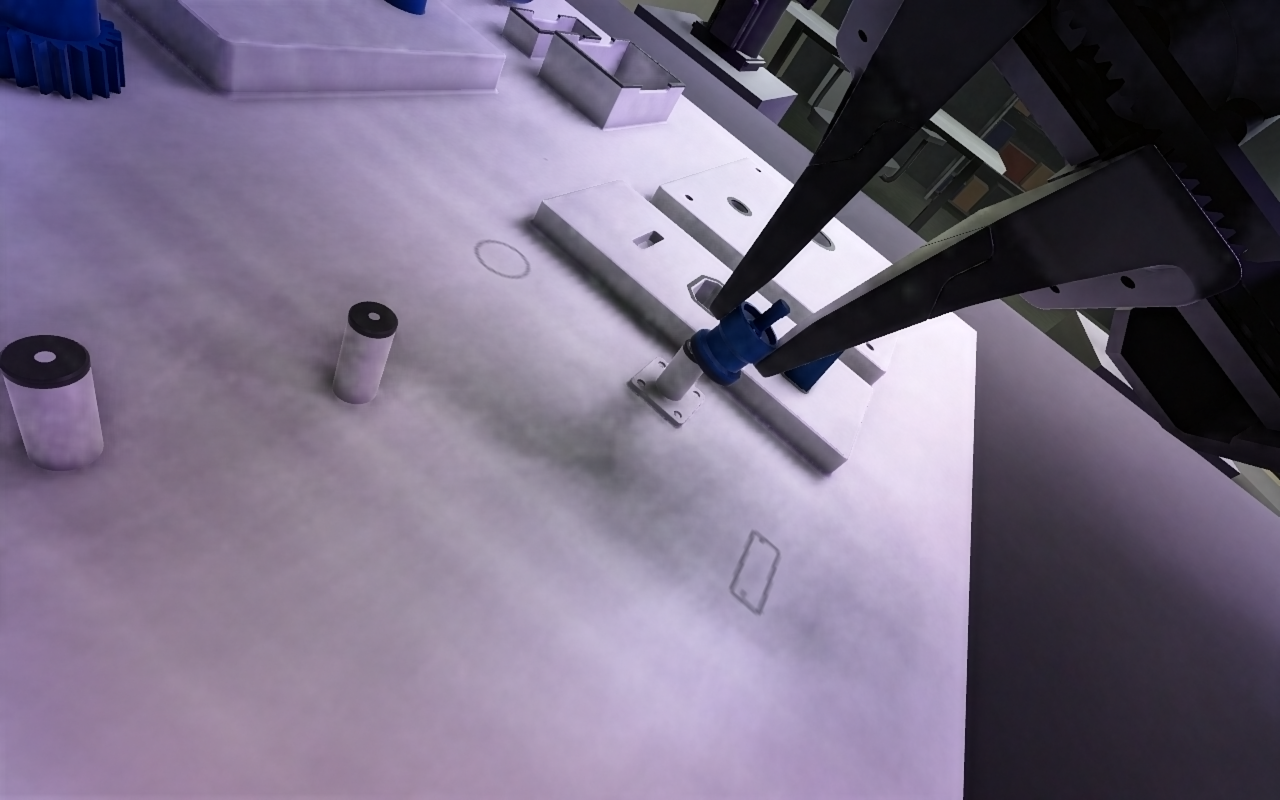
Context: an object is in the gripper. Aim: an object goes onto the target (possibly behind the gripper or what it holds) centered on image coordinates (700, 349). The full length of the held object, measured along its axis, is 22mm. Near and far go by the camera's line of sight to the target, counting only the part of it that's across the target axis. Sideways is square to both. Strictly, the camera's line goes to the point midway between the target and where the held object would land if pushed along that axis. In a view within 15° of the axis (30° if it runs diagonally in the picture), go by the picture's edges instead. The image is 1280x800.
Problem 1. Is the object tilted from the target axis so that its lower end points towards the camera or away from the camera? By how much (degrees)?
towards, 7°
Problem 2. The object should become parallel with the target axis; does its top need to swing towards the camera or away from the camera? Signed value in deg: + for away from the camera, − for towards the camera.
-7
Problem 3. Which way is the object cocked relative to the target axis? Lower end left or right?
left
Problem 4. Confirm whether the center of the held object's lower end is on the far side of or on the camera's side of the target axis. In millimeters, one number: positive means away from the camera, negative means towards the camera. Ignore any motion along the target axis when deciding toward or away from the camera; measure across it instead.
-7.3
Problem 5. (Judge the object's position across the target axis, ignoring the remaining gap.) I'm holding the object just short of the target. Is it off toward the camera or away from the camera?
It's off toward the camera.
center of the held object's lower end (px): [710, 361]
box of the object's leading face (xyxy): [688, 335, 731, 387]
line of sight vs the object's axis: 67°
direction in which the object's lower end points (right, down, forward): [-0.68, 0.52, 0.51]
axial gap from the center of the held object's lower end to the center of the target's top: 3.7 mm
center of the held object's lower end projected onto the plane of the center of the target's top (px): [702, 371]
